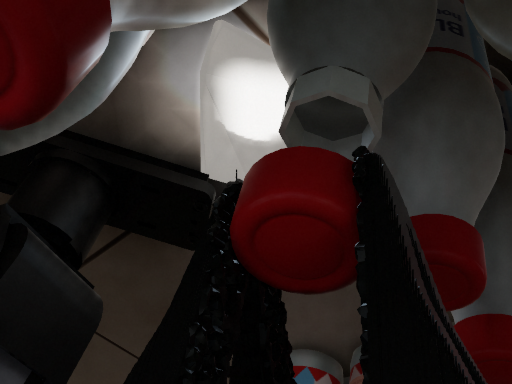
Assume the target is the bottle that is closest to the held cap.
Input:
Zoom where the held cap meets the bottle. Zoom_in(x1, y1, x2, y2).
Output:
zoom_in(170, 10, 430, 270)
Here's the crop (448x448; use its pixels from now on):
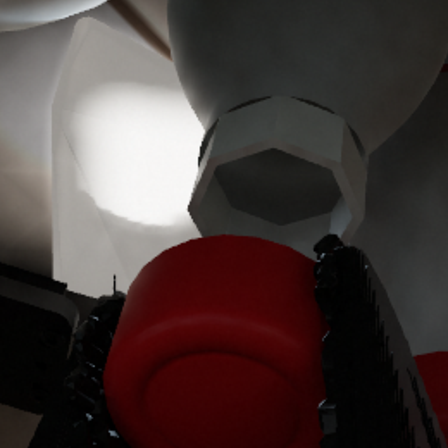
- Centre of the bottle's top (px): [273, 213]
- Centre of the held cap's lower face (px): [237, 331]
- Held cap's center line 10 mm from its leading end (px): [227, 387]
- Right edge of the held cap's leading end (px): [355, 353]
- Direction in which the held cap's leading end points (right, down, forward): [0.20, -0.63, 0.75]
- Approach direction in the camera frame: [0.20, -0.68, 0.70]
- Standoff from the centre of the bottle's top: 1.97 cm
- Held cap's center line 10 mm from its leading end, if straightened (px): [226, 390]
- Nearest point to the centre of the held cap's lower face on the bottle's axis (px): [256, 310]
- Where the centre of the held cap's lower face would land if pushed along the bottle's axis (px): [256, 234]
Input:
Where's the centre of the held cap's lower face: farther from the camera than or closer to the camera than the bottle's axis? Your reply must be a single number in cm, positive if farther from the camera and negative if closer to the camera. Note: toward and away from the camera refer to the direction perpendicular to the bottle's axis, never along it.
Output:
0.41
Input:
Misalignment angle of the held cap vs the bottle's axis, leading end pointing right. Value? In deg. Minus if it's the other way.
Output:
0
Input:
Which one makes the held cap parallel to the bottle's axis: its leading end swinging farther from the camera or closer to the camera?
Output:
Closer
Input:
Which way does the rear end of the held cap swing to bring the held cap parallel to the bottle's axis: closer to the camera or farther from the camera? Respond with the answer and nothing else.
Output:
Farther
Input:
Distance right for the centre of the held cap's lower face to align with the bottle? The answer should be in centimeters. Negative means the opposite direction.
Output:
0.18
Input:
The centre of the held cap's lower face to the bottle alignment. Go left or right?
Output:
Right
